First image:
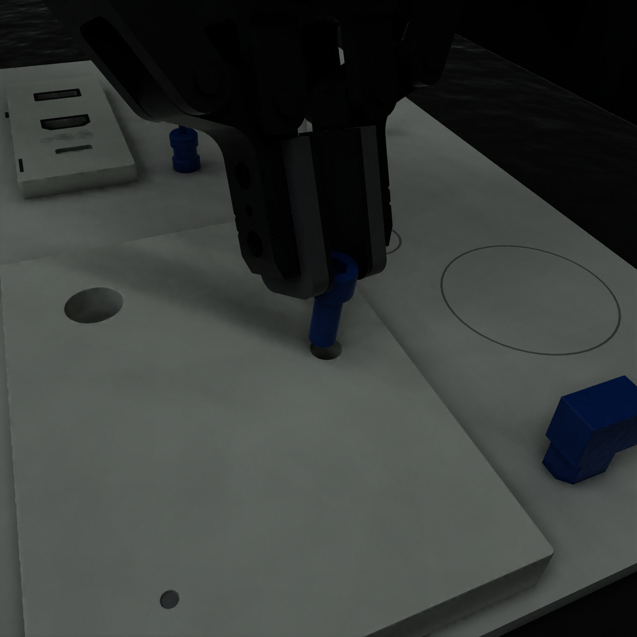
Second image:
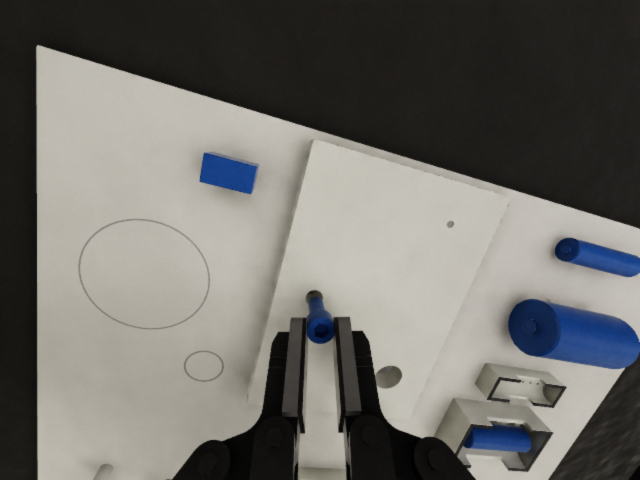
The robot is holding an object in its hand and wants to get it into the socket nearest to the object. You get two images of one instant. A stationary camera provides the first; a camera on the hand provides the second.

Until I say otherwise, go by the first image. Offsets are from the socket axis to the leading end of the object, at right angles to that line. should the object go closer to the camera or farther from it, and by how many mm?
closer to the camera, 0.9 mm
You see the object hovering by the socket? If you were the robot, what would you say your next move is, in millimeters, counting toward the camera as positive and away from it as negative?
+0.9 mm
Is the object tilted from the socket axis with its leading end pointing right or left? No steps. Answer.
left
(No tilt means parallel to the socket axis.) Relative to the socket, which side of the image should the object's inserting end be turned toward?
Right
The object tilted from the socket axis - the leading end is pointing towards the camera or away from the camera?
away
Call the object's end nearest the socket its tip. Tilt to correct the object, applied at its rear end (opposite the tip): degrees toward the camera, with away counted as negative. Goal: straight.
-3.6°
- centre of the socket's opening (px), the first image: (326, 348)
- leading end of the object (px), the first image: (322, 338)
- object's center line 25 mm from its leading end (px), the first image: (334, 270)
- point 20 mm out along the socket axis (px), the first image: (329, 292)
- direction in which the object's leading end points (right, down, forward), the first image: [-0.12, 0.71, 0.69]
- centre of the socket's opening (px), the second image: (314, 298)
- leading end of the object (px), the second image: (315, 303)
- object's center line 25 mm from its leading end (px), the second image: (320, 328)
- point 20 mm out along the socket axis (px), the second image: (319, 320)
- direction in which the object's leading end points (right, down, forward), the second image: [-0.10, -0.21, 0.97]
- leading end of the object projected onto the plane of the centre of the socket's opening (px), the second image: (314, 300)
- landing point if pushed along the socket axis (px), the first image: (321, 345)
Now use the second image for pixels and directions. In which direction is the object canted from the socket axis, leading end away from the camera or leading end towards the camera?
away
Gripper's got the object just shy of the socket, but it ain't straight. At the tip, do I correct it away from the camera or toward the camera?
Toward
